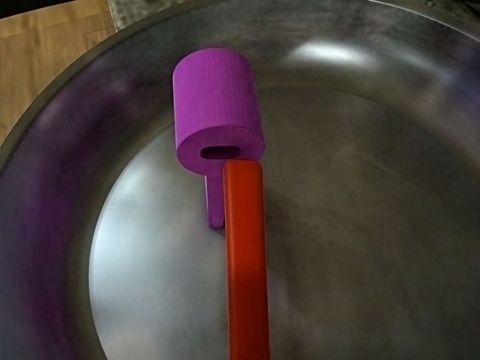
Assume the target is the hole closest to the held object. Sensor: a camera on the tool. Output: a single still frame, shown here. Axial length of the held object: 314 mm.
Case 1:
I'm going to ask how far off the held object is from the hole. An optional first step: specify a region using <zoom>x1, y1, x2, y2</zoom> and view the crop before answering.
<zoom>160, 80, 350, 270</zoom>
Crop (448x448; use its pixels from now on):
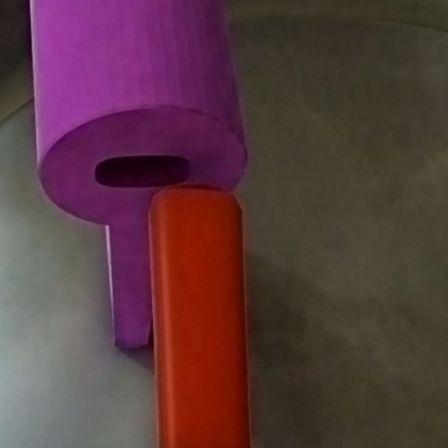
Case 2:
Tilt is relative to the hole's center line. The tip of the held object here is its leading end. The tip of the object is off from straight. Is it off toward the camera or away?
away
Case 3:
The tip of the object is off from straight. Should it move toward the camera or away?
toward
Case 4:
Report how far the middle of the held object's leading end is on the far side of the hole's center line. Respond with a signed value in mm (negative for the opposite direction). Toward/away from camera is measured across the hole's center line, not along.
-2.7
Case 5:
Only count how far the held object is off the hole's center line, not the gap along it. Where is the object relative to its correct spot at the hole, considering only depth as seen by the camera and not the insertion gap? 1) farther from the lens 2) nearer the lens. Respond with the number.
2
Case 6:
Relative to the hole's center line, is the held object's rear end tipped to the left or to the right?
Left
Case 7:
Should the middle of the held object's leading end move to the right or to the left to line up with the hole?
Left
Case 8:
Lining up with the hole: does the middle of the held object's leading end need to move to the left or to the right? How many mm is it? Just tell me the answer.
Left, 8.9 mm
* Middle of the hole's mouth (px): (143, 171)
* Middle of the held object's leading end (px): (194, 190)
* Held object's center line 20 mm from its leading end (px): (198, 282)
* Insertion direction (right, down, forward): [-0.10, -0.85, 0.52]
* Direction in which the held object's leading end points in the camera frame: [-0.03, -0.81, 0.58]
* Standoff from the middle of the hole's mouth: 7.2 mm
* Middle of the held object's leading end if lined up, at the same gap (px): (147, 204)
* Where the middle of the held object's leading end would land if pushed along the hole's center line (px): (190, 158)
